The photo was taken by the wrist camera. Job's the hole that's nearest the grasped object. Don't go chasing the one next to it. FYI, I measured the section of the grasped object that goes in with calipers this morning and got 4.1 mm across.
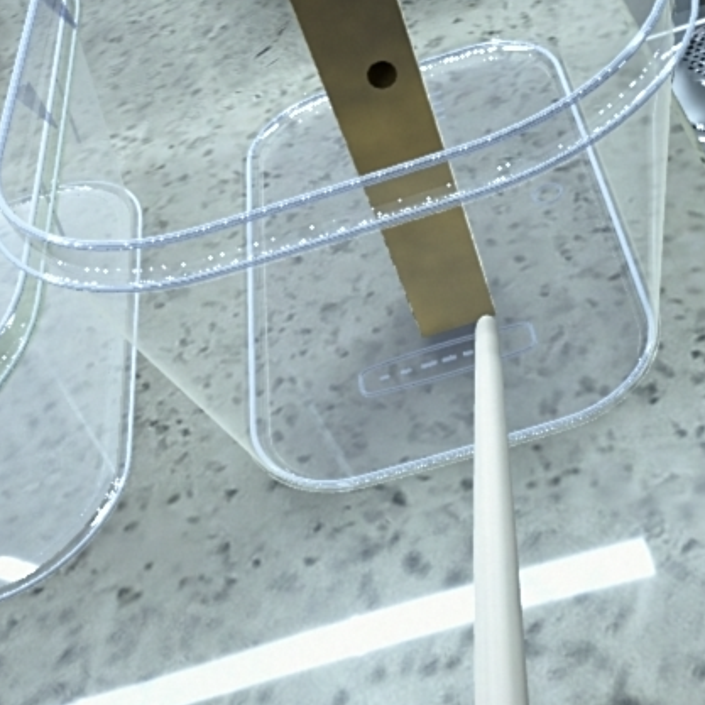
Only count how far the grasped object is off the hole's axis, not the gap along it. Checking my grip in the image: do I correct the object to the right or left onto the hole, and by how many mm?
Left, 6.4 mm
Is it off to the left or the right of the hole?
right
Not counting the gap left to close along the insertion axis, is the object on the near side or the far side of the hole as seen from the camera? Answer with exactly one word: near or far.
far
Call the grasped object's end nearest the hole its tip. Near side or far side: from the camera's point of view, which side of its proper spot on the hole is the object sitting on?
Far side
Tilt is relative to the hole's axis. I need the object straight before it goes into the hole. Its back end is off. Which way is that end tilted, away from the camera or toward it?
Toward the camera.
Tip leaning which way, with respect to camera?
Away from the camera.
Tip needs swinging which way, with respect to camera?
Toward the camera.
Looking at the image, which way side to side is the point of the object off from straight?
Right
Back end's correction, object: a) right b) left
a
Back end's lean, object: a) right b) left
b
